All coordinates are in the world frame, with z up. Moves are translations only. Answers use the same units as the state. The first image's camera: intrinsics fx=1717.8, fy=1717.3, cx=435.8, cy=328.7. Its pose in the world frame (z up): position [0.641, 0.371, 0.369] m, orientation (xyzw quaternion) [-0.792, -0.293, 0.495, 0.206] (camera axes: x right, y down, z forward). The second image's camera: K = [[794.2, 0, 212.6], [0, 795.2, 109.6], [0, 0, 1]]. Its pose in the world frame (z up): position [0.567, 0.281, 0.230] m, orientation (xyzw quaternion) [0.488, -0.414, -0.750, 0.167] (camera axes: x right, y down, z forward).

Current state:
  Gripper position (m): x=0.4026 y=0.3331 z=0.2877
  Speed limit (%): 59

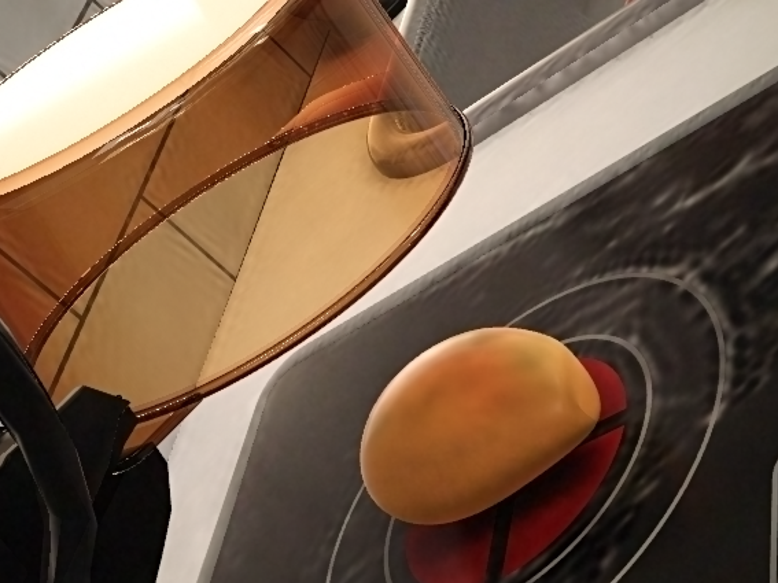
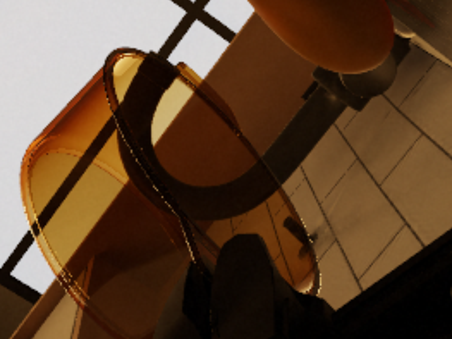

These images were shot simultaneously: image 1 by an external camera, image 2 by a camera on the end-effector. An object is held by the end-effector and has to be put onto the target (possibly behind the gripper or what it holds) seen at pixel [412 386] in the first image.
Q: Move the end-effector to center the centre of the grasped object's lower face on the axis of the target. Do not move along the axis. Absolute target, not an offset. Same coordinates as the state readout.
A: x=0.4039 y=0.3361 z=0.2877
